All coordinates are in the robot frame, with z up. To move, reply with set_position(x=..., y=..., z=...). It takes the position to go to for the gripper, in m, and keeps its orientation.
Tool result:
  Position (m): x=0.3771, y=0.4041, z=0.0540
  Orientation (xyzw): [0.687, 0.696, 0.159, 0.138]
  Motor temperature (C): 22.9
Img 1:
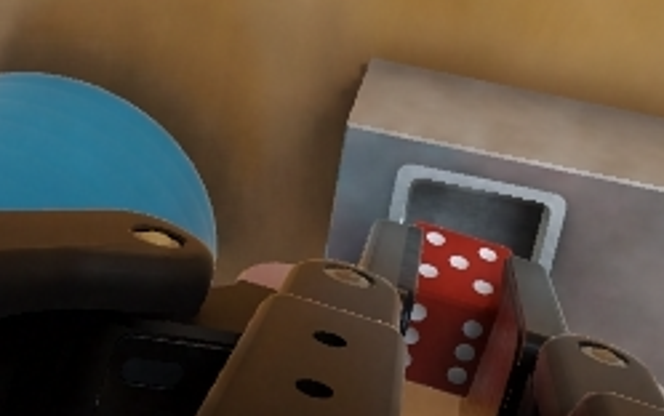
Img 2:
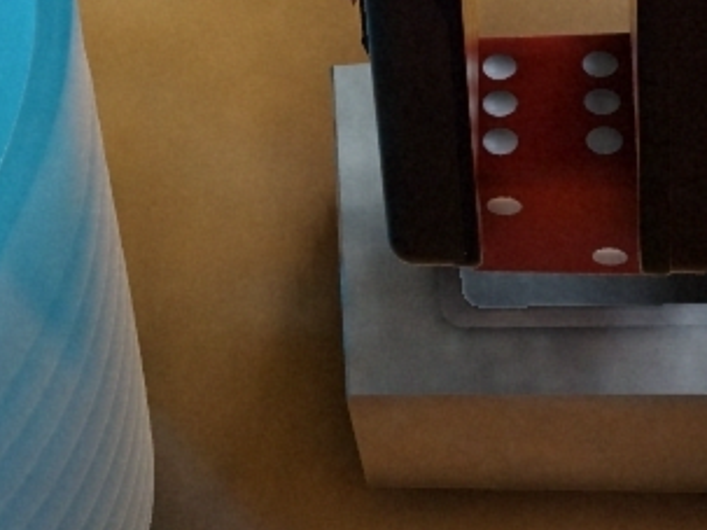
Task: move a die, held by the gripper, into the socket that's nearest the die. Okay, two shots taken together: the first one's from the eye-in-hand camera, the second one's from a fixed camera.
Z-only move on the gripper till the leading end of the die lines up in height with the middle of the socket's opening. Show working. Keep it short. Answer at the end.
Now at x=0.3771, y=0.4041, z=0.0540
Move by x=0.0000, y=0.0000, z=-0.0035
x: 0.3771 + 0.0000 = 0.3771
y: 0.4041 + 0.0000 = 0.4041
z: 0.0540 - 0.0035 = 0.0505
Answer: set_position(x=0.3771, y=0.4041, z=0.0505)
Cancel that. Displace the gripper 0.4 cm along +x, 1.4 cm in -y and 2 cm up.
set_position(x=0.3811, y=0.3901, z=0.0740)
